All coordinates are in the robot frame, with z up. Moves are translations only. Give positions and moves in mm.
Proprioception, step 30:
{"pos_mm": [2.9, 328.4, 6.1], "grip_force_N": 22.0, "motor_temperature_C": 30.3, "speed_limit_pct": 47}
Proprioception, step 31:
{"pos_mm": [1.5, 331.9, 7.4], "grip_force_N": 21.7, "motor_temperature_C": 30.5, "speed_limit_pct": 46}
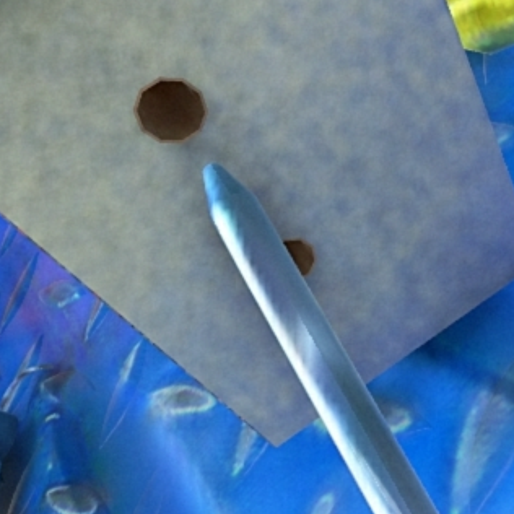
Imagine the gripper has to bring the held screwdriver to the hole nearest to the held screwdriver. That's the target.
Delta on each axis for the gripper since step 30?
[-1.4, 3.5, 1.3]
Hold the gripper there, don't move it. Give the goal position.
[1.5, 331.9, 7.4]
